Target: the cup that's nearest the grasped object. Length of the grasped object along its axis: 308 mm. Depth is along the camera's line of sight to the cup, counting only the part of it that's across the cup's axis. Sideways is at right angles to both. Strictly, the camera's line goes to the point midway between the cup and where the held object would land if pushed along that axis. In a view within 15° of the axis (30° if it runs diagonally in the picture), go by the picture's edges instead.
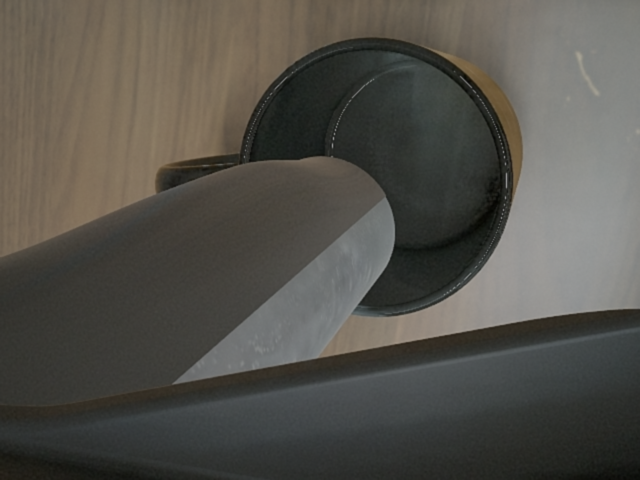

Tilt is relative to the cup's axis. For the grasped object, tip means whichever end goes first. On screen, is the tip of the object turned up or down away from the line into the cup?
up
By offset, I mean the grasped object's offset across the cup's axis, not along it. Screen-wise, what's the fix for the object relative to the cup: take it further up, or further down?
Take it further up on the screen.
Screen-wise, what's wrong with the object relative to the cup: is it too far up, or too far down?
It's too far down on the screen.
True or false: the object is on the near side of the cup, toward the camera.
False
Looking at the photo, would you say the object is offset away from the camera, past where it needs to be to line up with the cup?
Yes
